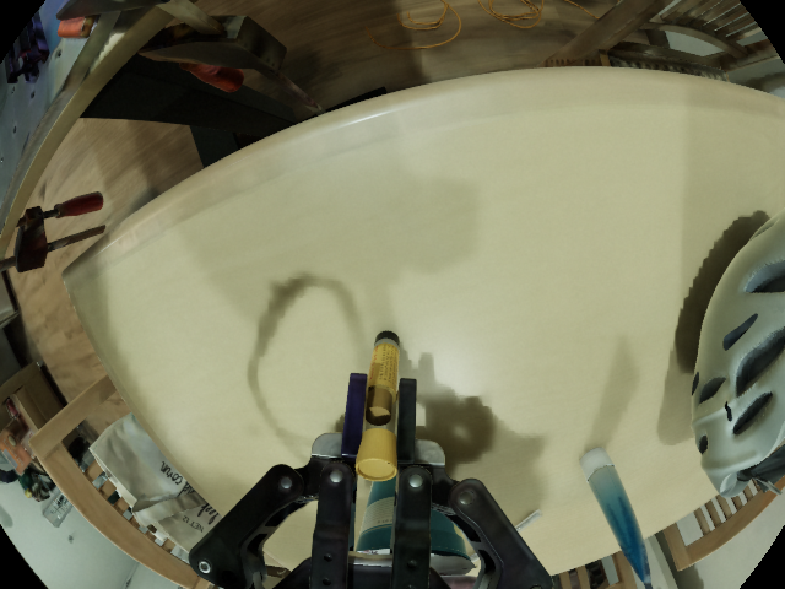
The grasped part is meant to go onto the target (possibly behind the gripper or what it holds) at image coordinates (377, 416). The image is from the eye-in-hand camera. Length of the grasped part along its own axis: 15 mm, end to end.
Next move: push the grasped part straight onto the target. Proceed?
No. Move the grasped part 1.6 mm left. Then slide it straight on.
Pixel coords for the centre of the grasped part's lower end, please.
(378, 440)
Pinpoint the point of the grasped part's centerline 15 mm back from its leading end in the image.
(376, 470)
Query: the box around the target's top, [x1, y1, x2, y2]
[364, 406, 391, 425]
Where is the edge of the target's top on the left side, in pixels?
(364, 414)
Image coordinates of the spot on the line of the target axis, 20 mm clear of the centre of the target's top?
(372, 451)
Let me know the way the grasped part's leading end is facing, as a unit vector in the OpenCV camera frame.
[0.03, -0.40, 0.92]
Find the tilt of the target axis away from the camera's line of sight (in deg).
44°
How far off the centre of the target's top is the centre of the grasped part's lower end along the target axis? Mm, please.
13.4 mm
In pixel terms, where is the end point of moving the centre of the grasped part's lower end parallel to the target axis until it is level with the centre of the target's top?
(381, 417)
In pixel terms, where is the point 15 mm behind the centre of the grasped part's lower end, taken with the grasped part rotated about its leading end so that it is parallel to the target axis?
(375, 469)
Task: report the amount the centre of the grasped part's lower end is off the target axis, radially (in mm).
1.6 mm
